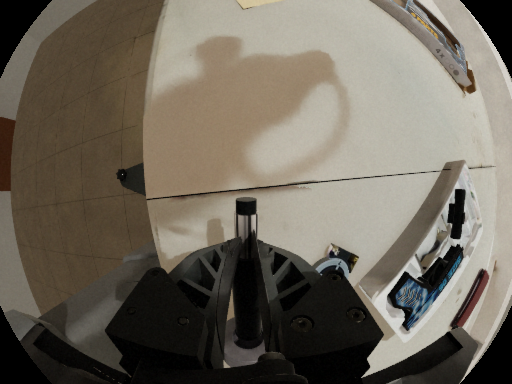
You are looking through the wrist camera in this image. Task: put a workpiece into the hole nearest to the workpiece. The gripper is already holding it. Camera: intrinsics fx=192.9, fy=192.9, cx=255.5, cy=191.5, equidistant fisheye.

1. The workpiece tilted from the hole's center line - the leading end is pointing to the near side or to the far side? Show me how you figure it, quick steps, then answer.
Leading end at x=248, y=331
50 mm back along its center line: x=247, y=289
If it were straight, that would be at x=246, y=293
The difference has a component of 4.5 px to the far side
At about 0.96 px/mm, that's 4.5 / 0.96 = 4.7 mm
Its rear end leans asin(4.7 / 50) = 5° that way, so its leading end points to the near side
So: Near side

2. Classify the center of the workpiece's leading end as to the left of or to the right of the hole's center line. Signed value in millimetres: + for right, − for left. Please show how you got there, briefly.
Leading end at x=248, y=331, hole at x=248, y=336
Gap along the axis ≈ 8.0 mm
Pushed straight in, it lands at x=248, y=335
Its miss has a component of 0.8 px right
Scale that way ≈ 1.13 px/mm
Offset = 0.8 / 1.13 = 0.7 mm
So: +0.7

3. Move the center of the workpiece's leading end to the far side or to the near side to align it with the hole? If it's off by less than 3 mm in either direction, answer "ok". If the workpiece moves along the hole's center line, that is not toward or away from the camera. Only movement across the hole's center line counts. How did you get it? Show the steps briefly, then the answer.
Leading end at x=248, y=331, hole at x=248, y=336
Gap along the axis ≈ 8.0 mm
Pushed straight in, it lands at x=248, y=335
Its miss has a component of 0.7 px to the far side
Scale that way ≈ 0.88 px/mm
Offset = 0.7 / 0.88 = 0.8 mm
So: ok

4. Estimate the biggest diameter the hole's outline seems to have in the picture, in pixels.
32 px

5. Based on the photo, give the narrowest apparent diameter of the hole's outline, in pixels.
25 px

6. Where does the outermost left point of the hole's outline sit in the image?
x=232, y=336

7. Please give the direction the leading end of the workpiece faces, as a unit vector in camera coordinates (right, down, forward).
[0.00, 0.98, 0.18]

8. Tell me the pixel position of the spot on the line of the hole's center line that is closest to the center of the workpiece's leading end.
x=247, y=331
